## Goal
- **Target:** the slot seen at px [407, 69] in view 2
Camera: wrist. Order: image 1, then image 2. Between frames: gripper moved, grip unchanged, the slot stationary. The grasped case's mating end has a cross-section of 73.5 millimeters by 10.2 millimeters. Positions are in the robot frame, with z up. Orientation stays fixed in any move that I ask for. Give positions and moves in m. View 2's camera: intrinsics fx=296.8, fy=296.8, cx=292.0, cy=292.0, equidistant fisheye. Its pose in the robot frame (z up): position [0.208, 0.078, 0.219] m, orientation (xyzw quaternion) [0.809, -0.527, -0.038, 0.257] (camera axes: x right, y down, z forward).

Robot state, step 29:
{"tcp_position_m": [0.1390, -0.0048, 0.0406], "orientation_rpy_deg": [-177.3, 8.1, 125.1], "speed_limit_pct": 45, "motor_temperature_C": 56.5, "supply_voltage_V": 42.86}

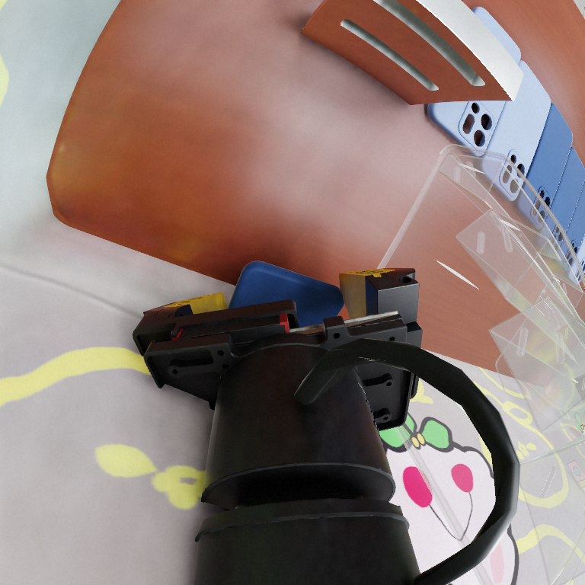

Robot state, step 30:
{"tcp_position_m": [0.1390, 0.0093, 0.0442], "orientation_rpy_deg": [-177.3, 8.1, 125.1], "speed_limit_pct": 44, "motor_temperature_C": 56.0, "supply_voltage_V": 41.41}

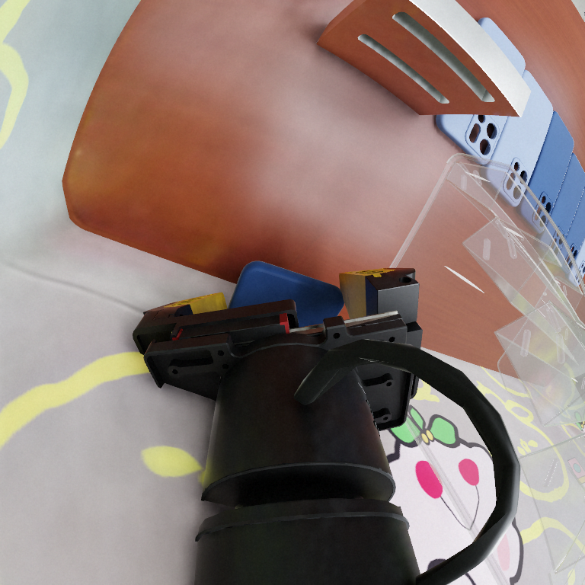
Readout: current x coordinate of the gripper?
0.1390 m

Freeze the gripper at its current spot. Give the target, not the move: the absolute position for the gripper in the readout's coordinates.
[0.1390, 0.0093, 0.0442]

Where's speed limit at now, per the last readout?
44%
